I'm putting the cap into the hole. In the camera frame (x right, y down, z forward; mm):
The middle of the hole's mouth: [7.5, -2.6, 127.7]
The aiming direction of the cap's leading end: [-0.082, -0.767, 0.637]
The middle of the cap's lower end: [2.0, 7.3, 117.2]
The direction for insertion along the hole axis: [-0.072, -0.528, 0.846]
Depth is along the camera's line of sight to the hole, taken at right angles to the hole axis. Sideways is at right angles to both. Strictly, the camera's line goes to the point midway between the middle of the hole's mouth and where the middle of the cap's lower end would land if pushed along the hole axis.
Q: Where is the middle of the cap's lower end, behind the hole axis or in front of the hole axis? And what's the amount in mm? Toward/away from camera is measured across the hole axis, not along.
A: 2 mm behind
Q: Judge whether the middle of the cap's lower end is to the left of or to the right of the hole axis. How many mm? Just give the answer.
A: 7 mm left
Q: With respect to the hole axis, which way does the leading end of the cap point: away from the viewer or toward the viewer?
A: toward
